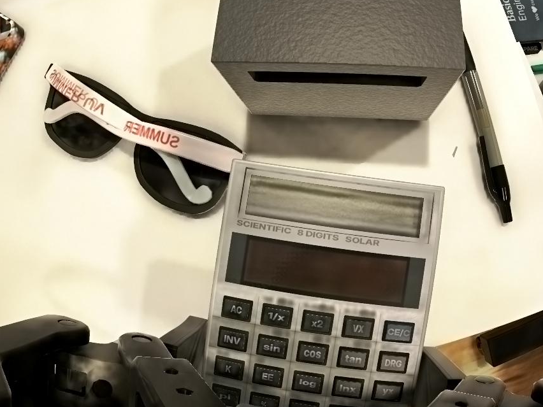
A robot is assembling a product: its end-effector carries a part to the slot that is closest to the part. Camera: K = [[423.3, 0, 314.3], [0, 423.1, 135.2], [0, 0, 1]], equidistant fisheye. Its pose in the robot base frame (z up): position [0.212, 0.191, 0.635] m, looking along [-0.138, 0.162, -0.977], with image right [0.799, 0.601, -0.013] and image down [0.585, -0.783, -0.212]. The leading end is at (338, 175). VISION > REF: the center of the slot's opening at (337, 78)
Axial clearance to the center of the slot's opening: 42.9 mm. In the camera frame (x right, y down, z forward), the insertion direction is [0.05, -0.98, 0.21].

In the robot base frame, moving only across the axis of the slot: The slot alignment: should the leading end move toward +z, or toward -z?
-z
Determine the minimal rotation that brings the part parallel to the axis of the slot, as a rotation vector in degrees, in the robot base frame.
[0, 0, 5]
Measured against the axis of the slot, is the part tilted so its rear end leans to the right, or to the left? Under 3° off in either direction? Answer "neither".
left
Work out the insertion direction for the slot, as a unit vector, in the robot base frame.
[-0.56, 0.83, 0.00]
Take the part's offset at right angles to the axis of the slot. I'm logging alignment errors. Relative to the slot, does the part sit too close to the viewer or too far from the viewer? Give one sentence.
It sits too close to the viewer.
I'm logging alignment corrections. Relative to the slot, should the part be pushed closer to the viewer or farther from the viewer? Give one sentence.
It should be pushed farther from the viewer.
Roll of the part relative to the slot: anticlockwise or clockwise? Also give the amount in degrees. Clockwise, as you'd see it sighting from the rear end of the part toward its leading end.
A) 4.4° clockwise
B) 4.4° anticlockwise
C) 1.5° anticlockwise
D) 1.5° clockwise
D
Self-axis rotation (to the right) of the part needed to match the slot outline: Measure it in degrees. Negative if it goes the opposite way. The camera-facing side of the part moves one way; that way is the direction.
-1.5
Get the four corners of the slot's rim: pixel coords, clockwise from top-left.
(247, 71), (427, 76), (421, 87), (253, 81)
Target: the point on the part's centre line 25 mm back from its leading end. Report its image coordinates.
(327, 250)
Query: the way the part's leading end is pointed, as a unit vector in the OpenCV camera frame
[0.14, -0.97, 0.22]
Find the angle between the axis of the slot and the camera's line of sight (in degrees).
69.9
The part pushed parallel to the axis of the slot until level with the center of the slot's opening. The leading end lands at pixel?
(343, 54)
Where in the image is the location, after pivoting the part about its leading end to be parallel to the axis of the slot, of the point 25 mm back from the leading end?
(334, 250)
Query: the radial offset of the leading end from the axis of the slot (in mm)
25.3
